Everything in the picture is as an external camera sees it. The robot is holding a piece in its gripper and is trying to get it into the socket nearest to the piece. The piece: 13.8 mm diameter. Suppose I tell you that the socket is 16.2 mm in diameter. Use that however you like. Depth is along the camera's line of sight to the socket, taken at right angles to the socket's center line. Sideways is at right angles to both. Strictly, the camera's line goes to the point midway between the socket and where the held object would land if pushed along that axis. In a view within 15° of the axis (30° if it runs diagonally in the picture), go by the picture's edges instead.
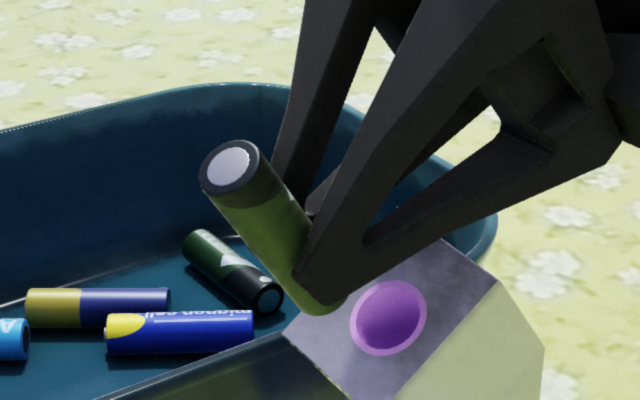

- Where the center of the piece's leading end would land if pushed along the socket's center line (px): [354, 323]
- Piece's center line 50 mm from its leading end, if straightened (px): [222, 182]
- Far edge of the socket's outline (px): [368, 296]
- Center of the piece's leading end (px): [326, 294]
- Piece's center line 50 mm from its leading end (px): [228, 167]
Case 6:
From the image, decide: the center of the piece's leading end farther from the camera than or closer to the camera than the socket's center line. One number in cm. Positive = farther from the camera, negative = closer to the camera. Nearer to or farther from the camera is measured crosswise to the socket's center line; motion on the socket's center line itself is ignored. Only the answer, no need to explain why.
0.5
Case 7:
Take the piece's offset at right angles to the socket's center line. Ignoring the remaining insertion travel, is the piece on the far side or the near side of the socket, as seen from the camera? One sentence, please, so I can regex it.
It is on the far side.
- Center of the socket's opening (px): [387, 317]
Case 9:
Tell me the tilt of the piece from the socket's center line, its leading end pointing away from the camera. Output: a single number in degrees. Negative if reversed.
-2.5
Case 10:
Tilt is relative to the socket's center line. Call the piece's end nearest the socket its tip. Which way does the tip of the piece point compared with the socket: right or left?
Left
